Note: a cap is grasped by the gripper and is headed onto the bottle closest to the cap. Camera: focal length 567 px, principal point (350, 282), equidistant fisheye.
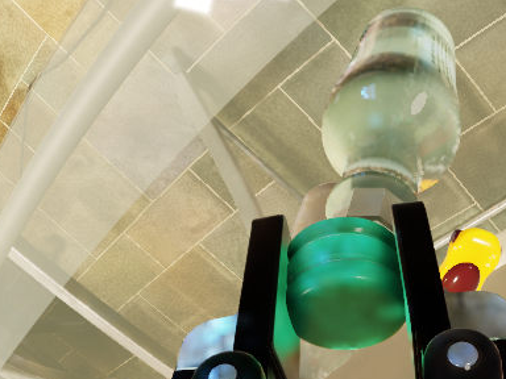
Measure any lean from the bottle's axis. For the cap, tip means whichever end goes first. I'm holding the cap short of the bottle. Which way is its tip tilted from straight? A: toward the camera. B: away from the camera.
A
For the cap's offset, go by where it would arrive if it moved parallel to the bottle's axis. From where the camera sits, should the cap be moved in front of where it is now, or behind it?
behind
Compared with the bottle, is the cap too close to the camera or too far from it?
Too close
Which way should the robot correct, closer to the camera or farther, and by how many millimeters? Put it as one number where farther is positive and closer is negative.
+8 mm
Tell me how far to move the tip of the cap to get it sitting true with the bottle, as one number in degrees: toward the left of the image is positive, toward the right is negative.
-12°
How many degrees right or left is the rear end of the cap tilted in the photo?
12° right.
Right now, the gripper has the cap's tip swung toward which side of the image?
Left
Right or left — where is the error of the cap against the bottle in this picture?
Left
